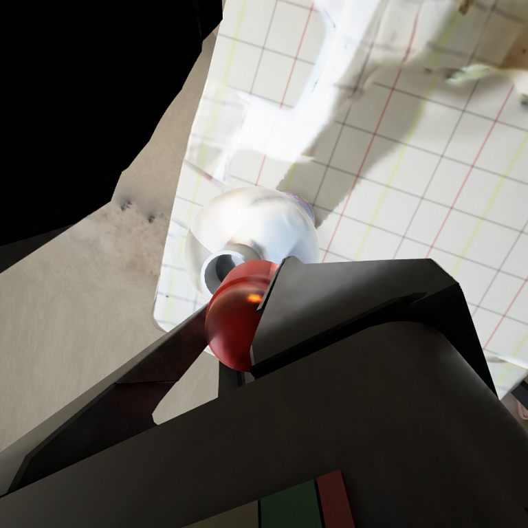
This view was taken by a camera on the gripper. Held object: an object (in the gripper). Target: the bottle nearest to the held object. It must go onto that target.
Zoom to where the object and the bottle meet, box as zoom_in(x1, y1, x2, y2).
zoom_in(160, 170, 360, 370)
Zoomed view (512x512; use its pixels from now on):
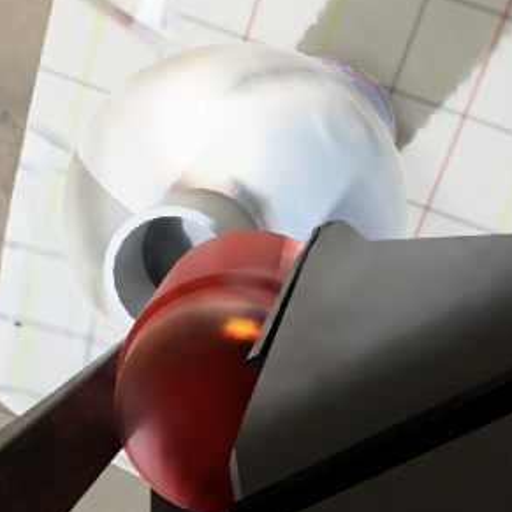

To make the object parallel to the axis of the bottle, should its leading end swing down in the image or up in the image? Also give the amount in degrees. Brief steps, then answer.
Leading end at [255, 322]
30 mm back along its center line: [227, 423]
If it were straight, that would be at [203, 416]
The difference has a component of 5.9 px down in the image
At about 8.68 px/mm, that's 5.9 / 8.68 = 0.7 mm
Its rear end leans asin(0.7 / 30) = 1° that way, so its leading end points up in the image
Final answer: Down, 1°

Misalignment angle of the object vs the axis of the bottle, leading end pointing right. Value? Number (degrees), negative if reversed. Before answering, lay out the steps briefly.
Leading end at [255, 322]
30 mm back along its center line: [227, 423]
If it were straight, that would be at [203, 416]
The difference has a component of 23.3 px right
At about 9.25 px/mm, that's 23.3 / 9.25 = 2.5 mm
Its rear end leans asin(2.5 / 30) = 5° that way, so its leading end points left
Final answer: -5

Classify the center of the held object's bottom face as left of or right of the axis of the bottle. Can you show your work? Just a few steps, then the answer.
Leading end at [255, 322], bottle at [173, 277]
Gap along the axis ≈ 6.3 mm
Pushed straight on, it lands at [262, 308]
Its miss has a component of 89.0 px right
Scale that way ≈ 6.45 px/mm
Offset = 89.0 / 6.45 = 13.8 mm
Final answer: Right

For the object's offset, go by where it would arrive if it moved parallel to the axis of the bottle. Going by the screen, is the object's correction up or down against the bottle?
The correction is up on the screen.

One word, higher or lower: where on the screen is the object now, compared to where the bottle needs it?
lower
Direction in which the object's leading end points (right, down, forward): [0.09, -0.26, 0.96]
